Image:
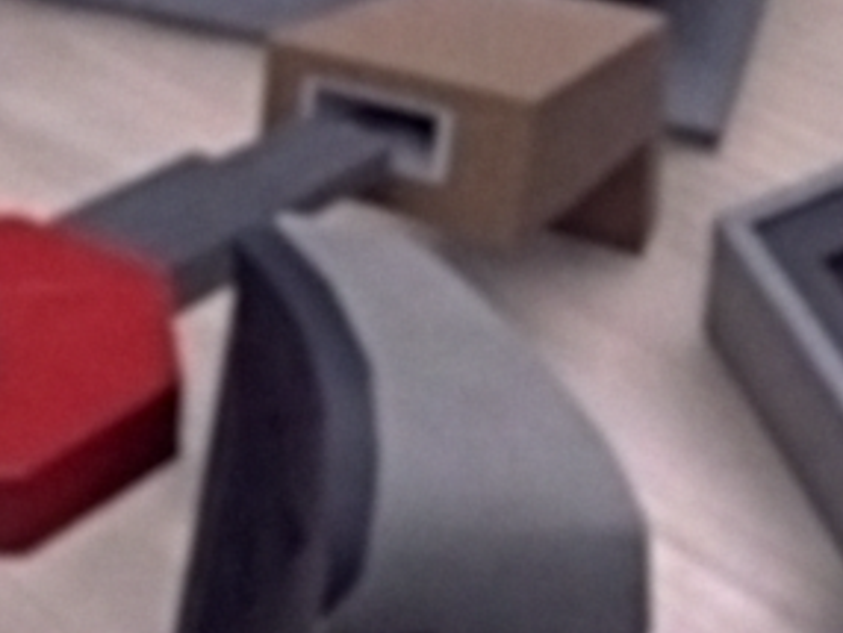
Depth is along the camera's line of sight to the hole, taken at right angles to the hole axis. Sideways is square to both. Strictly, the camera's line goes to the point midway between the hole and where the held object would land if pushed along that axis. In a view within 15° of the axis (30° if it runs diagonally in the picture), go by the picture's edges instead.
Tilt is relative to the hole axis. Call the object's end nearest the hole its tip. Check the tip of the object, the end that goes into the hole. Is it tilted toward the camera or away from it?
Toward the camera

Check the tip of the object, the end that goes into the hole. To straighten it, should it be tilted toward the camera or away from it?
Away from it
